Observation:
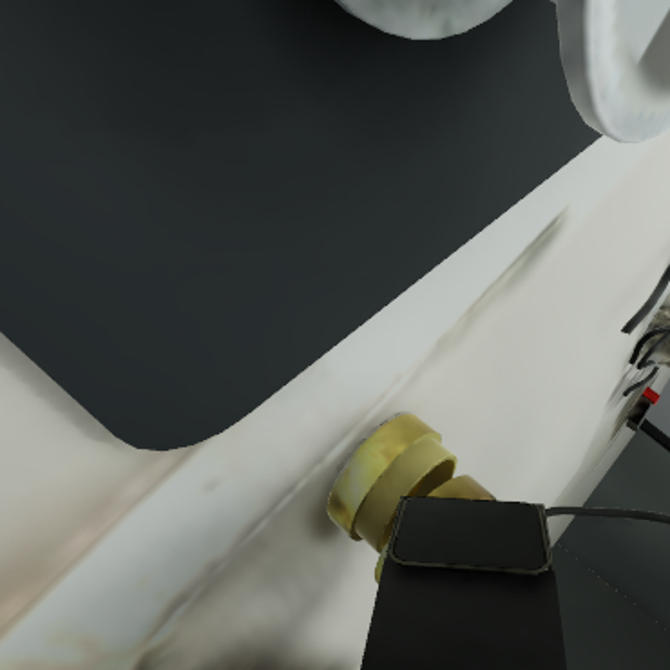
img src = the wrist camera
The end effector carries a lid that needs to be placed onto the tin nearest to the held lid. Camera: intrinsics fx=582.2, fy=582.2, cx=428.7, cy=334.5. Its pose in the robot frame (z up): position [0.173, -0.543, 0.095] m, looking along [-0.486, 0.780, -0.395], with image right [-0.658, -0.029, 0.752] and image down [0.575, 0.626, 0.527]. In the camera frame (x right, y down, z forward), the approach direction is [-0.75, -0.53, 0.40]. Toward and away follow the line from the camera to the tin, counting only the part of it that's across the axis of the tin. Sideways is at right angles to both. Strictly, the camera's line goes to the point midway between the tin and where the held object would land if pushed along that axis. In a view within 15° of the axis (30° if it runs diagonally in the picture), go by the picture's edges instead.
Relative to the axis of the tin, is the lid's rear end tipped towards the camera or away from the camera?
Towards
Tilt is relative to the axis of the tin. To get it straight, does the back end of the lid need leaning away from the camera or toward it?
Away from the camera
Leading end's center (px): [427, 530]
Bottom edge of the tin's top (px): [379, 554]
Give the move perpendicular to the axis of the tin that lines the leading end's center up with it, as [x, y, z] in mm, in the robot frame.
[-2.8, -1.0, 0.0]
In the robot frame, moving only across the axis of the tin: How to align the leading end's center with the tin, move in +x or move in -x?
-x
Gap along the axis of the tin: 5.0 mm
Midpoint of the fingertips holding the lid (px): [471, 540]
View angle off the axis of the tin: 75.9°
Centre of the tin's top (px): [419, 504]
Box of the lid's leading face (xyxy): [374, 474, 475, 585]
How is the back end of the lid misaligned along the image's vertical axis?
Tilted down
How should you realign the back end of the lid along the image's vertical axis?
Tilt it up
